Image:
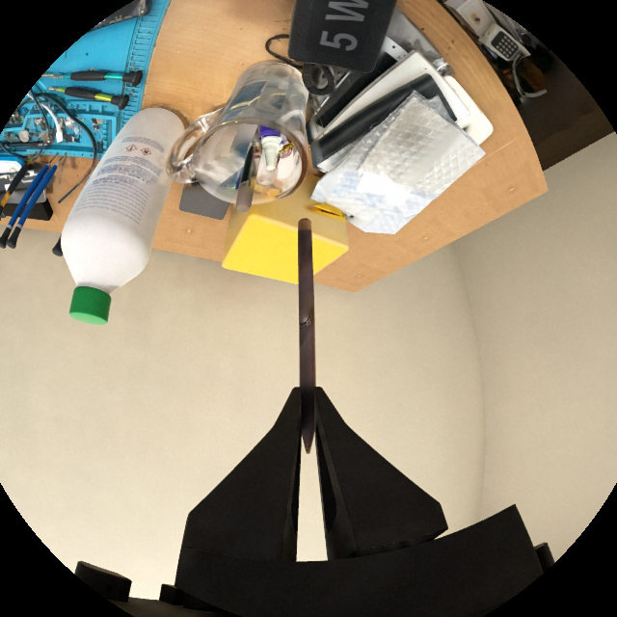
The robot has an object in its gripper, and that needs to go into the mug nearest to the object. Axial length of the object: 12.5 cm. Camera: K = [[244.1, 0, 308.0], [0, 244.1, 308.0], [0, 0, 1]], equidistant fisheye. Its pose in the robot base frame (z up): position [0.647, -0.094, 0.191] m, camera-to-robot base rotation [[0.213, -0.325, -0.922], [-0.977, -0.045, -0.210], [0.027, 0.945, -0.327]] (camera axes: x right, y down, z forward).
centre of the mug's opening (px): x=248, y=168
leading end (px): x=304, y=220
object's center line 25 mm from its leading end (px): x=305, y=256
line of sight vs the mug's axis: 39 degrees
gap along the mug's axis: 29.3 mm
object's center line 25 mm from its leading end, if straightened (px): x=305, y=256
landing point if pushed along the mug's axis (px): x=303, y=187
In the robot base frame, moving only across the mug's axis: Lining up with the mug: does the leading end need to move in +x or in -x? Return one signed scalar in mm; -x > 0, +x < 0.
-11.9
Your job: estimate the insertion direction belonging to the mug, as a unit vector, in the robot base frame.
[0.00, 0.00, -1.00]
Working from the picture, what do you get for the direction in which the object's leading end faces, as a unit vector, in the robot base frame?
[0.02, 0.00, -1.00]
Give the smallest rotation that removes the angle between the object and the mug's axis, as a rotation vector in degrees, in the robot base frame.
[0, 1, 0]
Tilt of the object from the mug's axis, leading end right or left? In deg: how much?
0 degrees
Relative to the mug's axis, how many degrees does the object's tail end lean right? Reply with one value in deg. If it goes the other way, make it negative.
0
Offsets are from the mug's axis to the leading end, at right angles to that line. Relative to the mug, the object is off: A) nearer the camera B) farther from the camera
B
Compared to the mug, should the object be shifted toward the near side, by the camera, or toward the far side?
Toward the near side, 14.0 mm.
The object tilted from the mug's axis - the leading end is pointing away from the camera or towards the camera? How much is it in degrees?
1 degree towards
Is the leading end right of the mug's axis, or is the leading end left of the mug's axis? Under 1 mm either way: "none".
right
